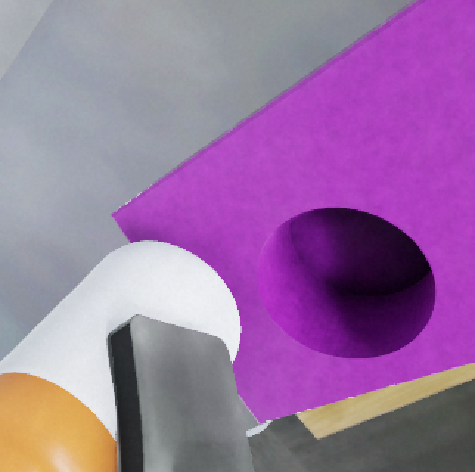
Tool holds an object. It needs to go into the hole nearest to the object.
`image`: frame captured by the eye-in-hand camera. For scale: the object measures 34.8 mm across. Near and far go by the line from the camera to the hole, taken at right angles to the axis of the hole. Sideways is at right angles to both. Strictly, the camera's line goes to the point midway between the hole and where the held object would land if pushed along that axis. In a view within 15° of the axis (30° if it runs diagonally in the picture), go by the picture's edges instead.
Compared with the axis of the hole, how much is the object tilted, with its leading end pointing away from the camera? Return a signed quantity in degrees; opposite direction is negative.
0

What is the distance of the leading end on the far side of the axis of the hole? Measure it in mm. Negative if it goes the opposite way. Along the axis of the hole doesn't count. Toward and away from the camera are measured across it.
17.5

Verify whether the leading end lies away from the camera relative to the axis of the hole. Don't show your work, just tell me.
Yes
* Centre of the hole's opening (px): [339, 286]
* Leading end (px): [167, 309]
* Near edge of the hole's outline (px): [388, 221]
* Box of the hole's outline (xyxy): [256, 207, 435, 358]
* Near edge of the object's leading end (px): [197, 252]
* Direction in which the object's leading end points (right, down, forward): [0.49, -0.39, 0.78]
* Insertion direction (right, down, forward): [0.50, -0.39, 0.77]
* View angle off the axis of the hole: 30 degrees
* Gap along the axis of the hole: 16.7 mm
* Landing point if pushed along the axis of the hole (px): [196, 275]
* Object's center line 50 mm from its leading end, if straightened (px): [31, 467]
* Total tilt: 1 degree
